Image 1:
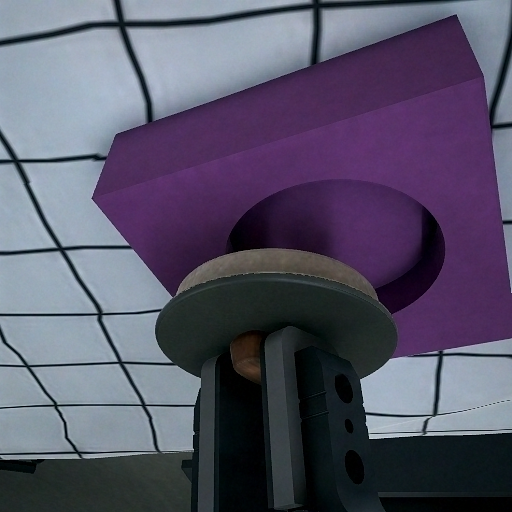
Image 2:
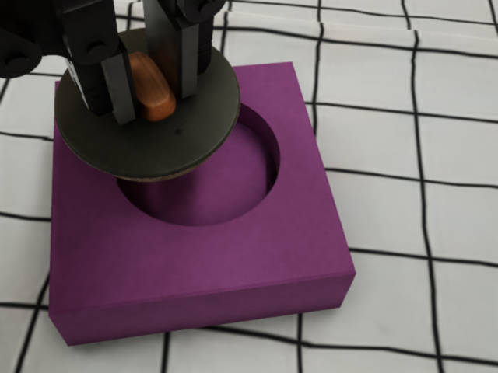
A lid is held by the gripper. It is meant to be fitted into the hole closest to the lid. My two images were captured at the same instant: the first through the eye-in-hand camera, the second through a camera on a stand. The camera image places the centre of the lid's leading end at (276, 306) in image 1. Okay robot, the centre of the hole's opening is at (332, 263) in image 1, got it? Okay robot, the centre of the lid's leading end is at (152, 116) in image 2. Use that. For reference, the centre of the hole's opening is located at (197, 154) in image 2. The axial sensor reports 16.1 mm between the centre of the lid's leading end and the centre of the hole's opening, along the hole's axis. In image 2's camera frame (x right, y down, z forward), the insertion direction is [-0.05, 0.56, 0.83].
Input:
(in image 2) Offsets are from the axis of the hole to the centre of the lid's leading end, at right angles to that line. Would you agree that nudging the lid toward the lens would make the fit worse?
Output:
No
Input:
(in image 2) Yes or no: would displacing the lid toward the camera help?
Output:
Yes
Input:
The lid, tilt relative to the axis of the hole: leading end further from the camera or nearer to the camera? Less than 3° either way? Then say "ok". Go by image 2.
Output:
Further
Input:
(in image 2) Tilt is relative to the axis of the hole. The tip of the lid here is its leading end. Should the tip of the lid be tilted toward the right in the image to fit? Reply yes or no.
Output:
no
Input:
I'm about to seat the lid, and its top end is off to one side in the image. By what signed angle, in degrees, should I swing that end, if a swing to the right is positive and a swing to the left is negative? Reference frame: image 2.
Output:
2°
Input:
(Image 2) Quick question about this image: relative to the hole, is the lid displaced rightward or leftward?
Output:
It's displaced leftward.
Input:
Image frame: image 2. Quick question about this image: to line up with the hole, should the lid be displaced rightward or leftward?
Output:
It should be displaced rightward.
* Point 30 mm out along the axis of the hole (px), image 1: (338, 354)
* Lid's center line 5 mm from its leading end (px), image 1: (275, 323)
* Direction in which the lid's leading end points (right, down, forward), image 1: [0.05, -0.81, 0.59]
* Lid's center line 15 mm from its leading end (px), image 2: (146, 89)
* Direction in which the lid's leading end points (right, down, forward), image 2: [-0.03, 0.47, 0.88]
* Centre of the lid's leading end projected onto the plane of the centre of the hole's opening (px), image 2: (156, 145)
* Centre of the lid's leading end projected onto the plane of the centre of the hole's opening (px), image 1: (277, 261)
